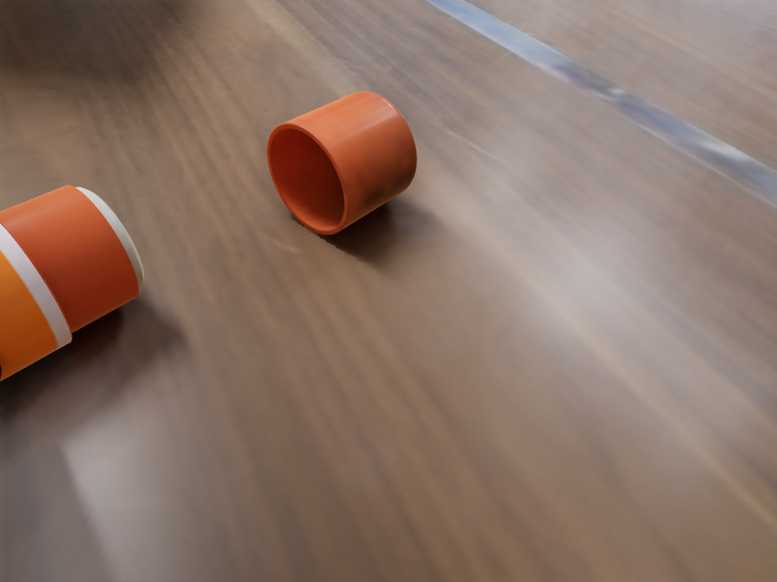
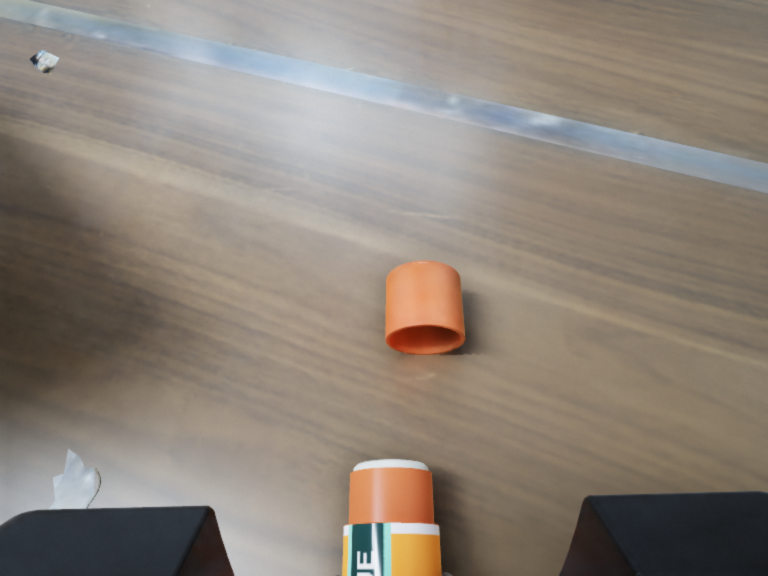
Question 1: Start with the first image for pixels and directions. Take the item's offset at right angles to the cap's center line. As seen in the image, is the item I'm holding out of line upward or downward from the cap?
upward

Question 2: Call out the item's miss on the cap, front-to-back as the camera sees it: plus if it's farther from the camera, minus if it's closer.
+9.1 mm

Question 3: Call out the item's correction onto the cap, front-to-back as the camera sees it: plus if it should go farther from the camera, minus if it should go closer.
-9.1 mm

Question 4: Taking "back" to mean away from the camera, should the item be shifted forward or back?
forward
